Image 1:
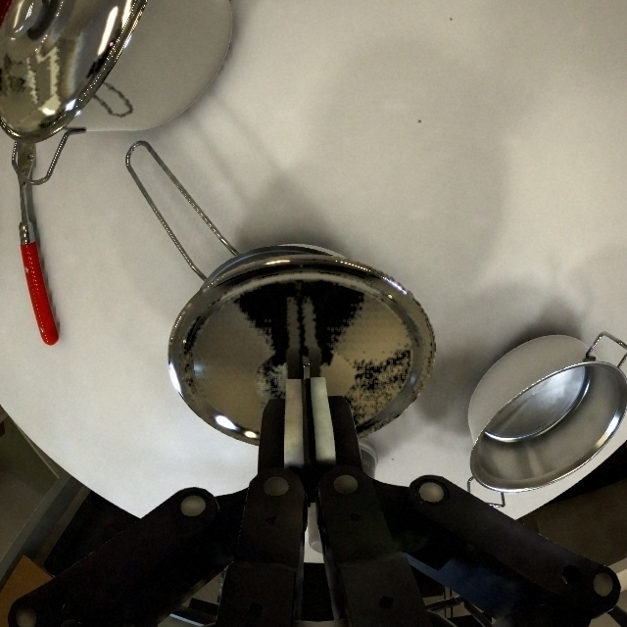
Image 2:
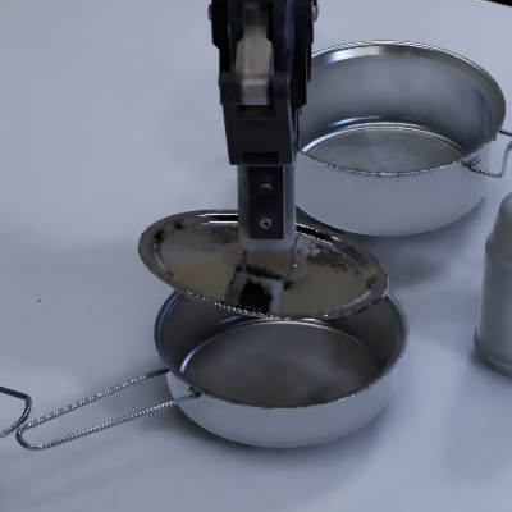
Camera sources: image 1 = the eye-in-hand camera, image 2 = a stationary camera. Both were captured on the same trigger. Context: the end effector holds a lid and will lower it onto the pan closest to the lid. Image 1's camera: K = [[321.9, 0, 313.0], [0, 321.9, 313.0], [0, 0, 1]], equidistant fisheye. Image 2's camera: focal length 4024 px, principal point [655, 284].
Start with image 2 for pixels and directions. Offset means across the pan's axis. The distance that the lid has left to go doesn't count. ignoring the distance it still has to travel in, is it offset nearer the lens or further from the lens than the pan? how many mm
further from the lens, 13.2 mm

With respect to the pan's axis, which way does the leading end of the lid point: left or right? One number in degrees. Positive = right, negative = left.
-9.4

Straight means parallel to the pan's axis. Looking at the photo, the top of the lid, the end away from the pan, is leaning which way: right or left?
right

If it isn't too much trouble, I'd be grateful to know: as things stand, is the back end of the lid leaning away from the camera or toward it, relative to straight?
Away

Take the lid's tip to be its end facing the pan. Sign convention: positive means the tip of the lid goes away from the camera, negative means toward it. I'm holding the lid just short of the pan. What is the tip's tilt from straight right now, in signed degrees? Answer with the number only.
-12.2
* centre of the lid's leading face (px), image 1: [312, 377]
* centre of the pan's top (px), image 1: [291, 356]
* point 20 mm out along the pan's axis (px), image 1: [280, 384]
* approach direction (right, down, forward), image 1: [0.16, -0.45, 0.88]
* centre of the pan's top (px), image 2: [281, 330]
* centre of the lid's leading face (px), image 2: [265, 265]
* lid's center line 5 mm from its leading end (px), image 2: [267, 253]
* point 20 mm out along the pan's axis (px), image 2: [281, 289]
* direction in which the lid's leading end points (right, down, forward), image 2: [-0.19, 0.90, 0.39]
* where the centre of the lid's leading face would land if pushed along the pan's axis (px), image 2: [266, 309]
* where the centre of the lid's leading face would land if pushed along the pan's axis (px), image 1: [320, 346]

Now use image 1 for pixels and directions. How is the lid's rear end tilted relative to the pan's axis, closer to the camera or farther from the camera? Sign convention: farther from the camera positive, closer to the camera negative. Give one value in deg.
5.1

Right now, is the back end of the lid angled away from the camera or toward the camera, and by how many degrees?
Away from the camera, 5.1 degrees
